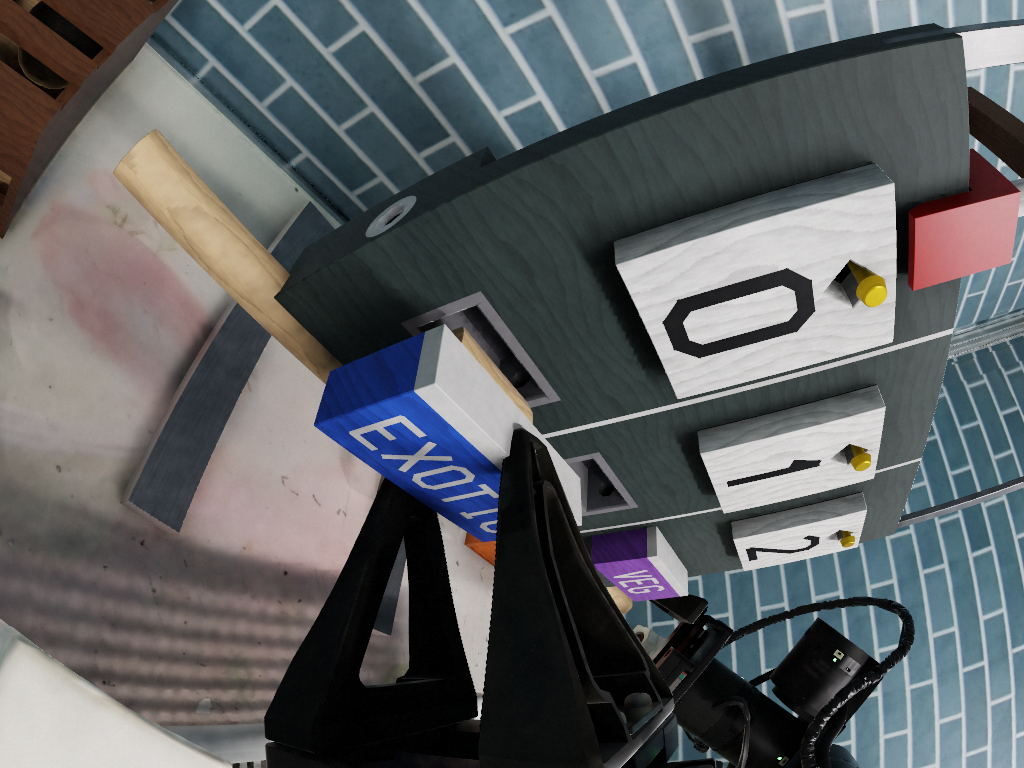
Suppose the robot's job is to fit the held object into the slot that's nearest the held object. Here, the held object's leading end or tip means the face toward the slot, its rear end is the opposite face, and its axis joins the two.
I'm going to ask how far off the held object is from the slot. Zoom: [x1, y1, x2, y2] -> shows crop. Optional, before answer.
[330, 240, 650, 560]
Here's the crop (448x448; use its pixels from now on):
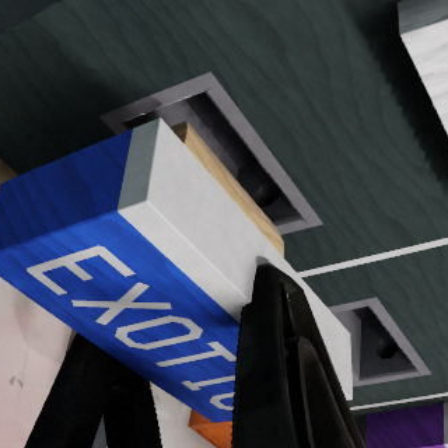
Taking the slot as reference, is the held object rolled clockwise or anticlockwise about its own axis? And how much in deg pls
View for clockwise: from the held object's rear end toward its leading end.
Clockwise, 1.2°
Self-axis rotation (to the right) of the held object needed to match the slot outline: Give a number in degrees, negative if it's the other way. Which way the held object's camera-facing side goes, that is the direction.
-1.2
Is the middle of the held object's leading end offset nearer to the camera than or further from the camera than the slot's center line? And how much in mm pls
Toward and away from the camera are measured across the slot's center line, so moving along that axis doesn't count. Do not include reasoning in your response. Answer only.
Nearer, 3.0 mm
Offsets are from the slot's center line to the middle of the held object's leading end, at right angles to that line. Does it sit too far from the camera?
No.
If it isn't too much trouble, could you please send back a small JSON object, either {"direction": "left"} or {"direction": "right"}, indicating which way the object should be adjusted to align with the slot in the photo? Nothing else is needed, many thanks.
{"direction": "right"}
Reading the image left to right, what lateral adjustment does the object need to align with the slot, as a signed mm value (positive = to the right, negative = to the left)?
+2.3 mm
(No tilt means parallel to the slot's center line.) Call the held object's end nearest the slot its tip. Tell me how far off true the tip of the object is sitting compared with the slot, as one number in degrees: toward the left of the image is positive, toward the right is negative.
4.7°
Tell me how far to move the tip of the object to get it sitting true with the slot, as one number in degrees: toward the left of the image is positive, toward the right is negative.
-4.7°
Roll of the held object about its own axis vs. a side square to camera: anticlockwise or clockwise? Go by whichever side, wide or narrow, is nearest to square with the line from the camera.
Anticlockwise
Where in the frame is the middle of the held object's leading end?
[203, 188]
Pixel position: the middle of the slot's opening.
[217, 172]
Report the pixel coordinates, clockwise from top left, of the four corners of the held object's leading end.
[117, 144], [187, 117], [279, 227], [216, 245]
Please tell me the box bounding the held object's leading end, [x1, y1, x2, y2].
[117, 117, 279, 245]
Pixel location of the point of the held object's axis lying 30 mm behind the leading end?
[191, 314]
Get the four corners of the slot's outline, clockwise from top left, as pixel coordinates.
[124, 122], [205, 91], [301, 218], [227, 237]
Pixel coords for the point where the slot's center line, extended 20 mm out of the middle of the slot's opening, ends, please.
[203, 246]
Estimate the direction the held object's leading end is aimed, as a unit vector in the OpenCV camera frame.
[0.03, -0.78, 0.62]
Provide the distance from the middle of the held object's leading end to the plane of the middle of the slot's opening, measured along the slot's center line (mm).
7.7 mm
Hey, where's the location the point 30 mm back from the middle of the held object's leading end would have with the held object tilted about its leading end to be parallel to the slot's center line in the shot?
[178, 311]
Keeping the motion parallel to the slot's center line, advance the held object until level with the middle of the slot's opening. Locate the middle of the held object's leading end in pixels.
[208, 161]
